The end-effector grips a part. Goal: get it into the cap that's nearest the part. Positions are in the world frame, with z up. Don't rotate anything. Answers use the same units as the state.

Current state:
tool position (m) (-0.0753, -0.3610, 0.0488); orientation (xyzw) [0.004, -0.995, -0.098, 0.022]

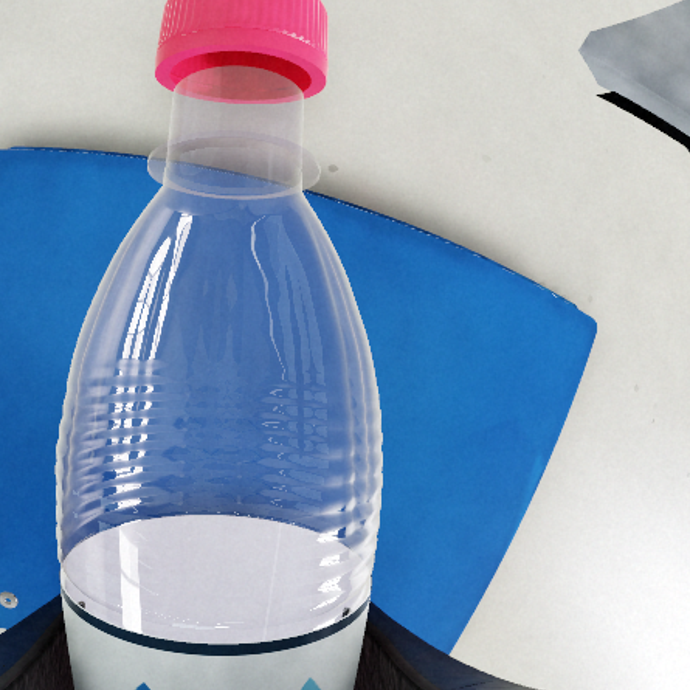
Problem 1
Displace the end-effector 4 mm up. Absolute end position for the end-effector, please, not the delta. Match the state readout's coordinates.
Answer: (-0.0753, -0.3610, 0.0528)
